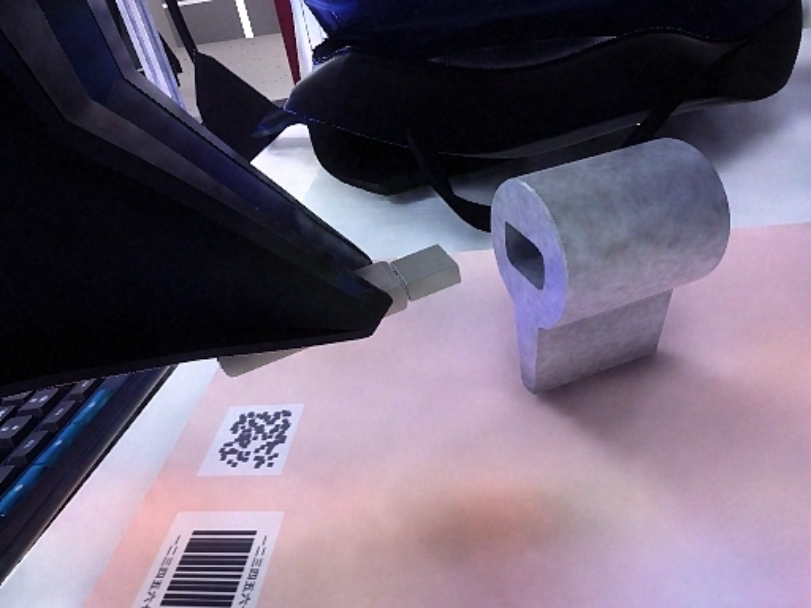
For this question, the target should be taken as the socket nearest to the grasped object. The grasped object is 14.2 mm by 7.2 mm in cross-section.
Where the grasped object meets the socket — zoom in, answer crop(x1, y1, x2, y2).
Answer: crop(310, 120, 580, 390)
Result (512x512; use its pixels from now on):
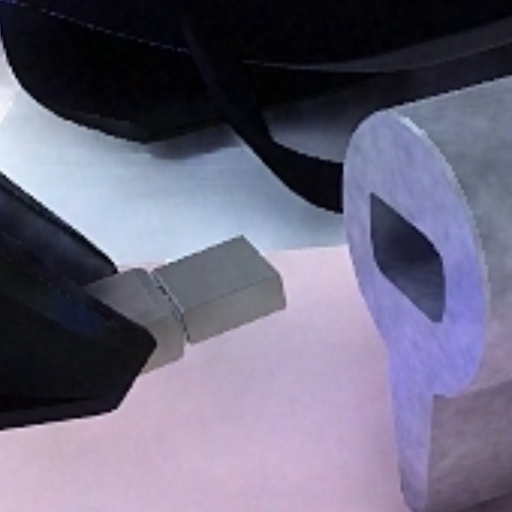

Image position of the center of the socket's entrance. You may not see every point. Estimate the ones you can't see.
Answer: (405, 258)

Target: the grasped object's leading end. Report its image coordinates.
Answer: (265, 269)

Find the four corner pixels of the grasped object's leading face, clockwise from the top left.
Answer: (242, 232), (282, 273), (289, 308), (250, 265)

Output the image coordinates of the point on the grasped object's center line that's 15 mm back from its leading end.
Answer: (144, 316)

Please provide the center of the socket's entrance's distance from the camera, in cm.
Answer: 11.6 cm

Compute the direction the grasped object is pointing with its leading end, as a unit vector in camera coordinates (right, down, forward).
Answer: [0.92, -0.37, 0.14]

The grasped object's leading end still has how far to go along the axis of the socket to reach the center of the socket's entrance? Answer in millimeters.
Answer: 15.6 mm

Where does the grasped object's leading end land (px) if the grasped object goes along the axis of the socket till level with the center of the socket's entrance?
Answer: (387, 233)

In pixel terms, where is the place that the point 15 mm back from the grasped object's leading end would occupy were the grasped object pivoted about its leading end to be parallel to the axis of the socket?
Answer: (141, 305)

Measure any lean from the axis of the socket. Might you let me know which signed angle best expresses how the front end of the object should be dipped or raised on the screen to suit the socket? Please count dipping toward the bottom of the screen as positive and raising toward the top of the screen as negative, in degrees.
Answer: +5°

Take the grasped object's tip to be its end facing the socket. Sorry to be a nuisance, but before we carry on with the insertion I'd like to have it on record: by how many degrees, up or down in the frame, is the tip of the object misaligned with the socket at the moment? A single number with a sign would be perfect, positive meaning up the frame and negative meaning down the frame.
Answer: +5°

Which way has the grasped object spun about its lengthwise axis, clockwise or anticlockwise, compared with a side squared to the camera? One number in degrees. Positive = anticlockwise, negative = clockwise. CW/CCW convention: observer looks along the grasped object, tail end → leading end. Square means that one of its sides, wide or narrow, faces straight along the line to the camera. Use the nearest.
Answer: -31

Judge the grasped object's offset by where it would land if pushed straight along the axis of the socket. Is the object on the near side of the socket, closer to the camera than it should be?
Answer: No

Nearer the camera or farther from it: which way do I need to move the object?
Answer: Nearer the camera.
